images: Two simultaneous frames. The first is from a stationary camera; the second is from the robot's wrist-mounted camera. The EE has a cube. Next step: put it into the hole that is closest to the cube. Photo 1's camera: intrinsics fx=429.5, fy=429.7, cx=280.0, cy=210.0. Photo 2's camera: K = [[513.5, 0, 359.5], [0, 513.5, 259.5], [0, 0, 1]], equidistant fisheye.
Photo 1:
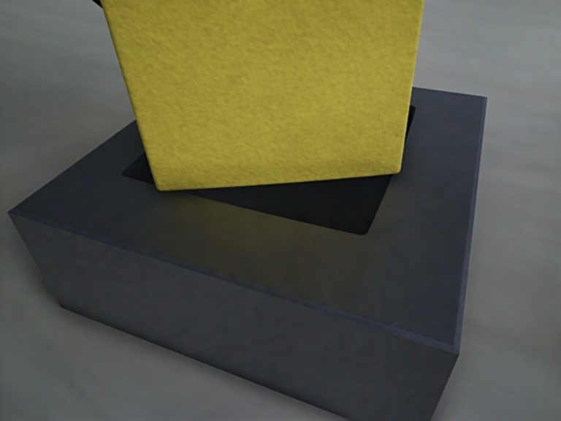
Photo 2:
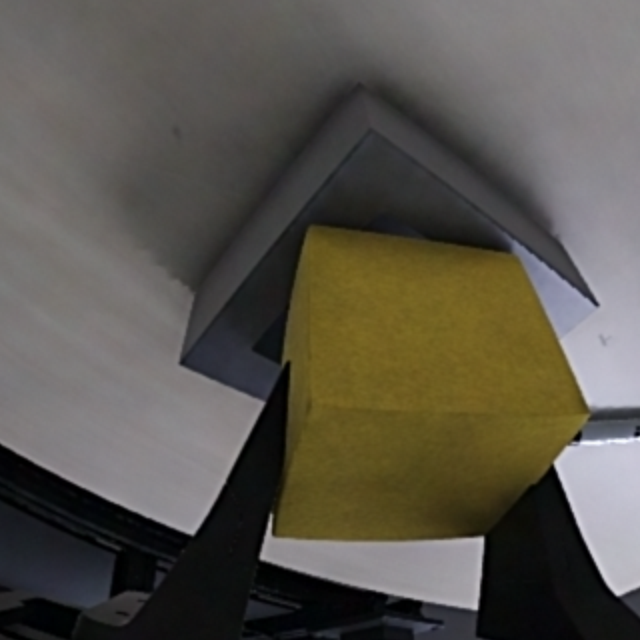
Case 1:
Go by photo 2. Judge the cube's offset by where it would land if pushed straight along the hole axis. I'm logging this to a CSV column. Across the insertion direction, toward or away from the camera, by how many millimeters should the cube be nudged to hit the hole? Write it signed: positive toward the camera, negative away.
-6.8

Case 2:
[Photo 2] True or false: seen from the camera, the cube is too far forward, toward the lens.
True

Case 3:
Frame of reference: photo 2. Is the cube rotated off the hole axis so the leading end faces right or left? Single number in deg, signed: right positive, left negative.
1

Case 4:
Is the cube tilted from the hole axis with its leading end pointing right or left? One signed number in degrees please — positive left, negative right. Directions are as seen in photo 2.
-1

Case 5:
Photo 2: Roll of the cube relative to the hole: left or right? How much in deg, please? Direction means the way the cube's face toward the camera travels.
Left, 26°

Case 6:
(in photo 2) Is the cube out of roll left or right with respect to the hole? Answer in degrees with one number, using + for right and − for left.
-26
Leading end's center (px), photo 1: (272, 125)
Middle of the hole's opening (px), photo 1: (282, 137)
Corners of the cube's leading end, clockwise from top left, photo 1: (180, 89), (355, 77), (405, 176), (152, 195)
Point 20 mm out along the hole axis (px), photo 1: (280, 70)
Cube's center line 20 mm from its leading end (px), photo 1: (269, 59)
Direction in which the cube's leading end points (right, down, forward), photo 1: [0.04, 0.77, 0.64]
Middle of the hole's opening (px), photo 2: (393, 332)
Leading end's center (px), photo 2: (391, 319)
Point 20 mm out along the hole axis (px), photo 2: (402, 381)
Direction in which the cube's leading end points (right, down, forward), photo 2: [-0.06, -0.60, 0.80]
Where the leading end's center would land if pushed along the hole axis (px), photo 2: (391, 317)
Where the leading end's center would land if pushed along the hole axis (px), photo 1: (273, 127)
